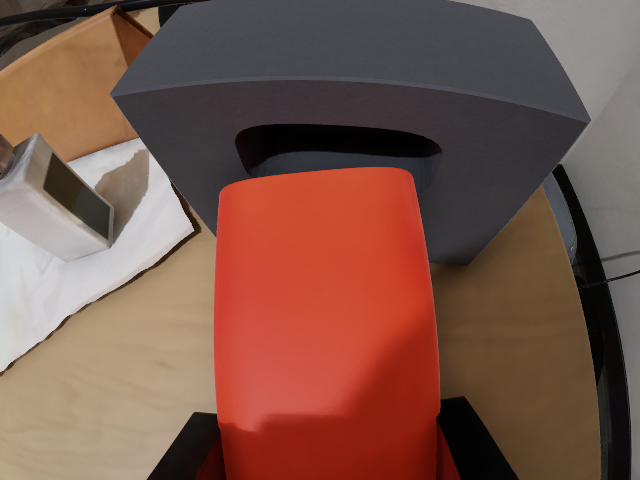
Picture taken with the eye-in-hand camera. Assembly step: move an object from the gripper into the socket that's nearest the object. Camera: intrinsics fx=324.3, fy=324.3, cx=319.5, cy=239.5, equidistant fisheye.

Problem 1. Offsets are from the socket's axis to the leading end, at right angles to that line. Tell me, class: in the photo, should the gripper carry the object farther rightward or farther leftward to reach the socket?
It should carry it farther rightward.
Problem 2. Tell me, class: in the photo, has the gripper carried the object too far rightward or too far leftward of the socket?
It has carried it too far leftward.
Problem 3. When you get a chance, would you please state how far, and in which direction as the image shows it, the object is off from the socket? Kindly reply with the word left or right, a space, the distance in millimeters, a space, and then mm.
left 3.2 mm
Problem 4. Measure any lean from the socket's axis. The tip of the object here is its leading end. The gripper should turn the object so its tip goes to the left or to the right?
So the tip goes to the right.
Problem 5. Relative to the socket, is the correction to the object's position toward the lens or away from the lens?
Toward the lens
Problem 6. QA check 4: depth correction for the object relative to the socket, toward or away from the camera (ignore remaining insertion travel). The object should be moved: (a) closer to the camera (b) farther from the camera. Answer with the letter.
a
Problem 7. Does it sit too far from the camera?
Yes.
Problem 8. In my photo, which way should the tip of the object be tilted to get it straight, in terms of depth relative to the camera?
Away from the camera
